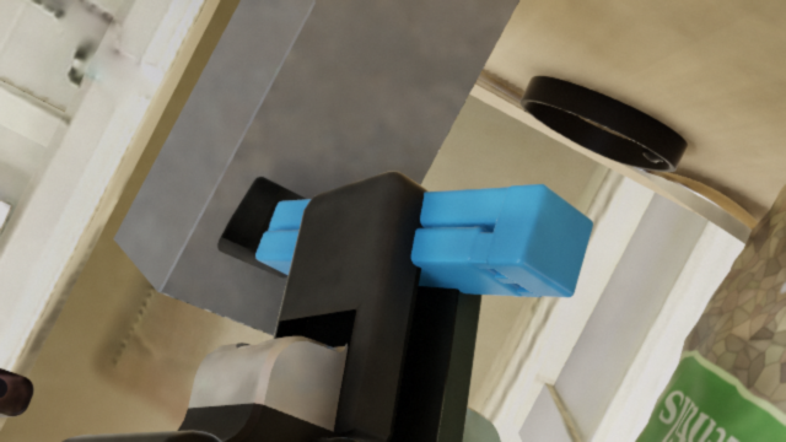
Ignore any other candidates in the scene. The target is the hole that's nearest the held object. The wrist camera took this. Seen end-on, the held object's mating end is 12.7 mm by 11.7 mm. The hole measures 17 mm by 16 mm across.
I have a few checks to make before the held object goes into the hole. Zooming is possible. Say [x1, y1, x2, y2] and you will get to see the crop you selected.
[10, 2, 450, 442]
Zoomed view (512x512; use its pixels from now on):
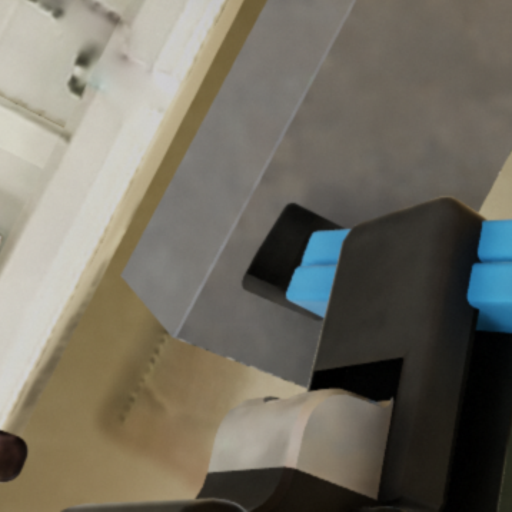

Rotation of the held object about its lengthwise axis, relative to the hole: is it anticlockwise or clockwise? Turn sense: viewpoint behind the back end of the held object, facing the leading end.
clockwise

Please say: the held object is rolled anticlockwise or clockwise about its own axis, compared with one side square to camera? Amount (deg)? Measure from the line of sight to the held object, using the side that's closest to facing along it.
22 degrees clockwise

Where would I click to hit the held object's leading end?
[324, 279]

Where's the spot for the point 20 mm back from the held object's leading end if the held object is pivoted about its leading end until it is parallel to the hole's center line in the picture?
[385, 324]

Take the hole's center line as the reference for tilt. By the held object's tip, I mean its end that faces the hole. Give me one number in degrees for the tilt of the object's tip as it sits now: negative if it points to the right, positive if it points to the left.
+12°

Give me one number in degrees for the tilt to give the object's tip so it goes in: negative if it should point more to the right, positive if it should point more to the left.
-12°

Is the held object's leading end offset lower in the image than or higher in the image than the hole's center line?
higher

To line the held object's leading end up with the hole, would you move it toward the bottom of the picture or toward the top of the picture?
down

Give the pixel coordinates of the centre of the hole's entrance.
[304, 262]

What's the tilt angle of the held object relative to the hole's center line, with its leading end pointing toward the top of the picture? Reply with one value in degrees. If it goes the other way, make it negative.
-14

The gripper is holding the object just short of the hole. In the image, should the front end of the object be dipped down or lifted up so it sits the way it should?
up

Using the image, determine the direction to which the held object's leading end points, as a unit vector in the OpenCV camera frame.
[-0.66, 0.00, 0.75]

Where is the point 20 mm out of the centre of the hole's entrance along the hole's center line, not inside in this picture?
[358, 302]

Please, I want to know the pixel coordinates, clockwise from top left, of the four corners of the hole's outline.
[285, 198], [367, 239], [322, 323], [238, 287]

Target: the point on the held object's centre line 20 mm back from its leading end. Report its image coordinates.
[408, 281]

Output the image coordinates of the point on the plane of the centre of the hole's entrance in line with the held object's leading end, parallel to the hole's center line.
[292, 255]
